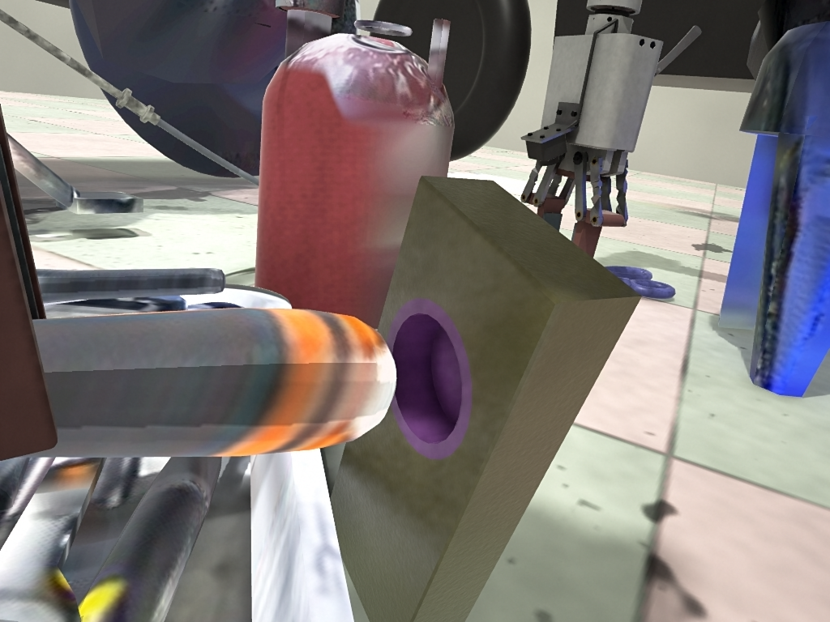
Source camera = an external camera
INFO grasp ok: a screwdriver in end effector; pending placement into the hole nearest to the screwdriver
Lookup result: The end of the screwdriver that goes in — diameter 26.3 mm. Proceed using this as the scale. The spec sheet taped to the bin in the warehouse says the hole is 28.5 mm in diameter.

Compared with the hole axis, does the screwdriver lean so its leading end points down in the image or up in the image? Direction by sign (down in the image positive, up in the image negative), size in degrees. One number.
5

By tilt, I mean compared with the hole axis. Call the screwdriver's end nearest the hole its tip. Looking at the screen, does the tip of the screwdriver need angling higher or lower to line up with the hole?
Higher

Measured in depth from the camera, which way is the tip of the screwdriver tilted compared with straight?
Away from the camera

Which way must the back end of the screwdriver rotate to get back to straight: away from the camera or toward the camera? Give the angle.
Away from the camera, 3°

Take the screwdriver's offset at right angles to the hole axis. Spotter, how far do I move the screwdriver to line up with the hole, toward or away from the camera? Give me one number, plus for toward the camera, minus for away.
+3 mm

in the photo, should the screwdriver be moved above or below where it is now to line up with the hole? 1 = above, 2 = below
2

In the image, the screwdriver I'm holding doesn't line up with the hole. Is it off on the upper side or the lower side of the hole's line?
upper

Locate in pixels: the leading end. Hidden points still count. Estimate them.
(383, 376)

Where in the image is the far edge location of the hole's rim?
(392, 382)

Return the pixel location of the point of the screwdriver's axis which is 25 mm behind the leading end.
(272, 379)

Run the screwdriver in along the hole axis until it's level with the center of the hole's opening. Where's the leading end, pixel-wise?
(416, 372)

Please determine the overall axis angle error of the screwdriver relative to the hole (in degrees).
6
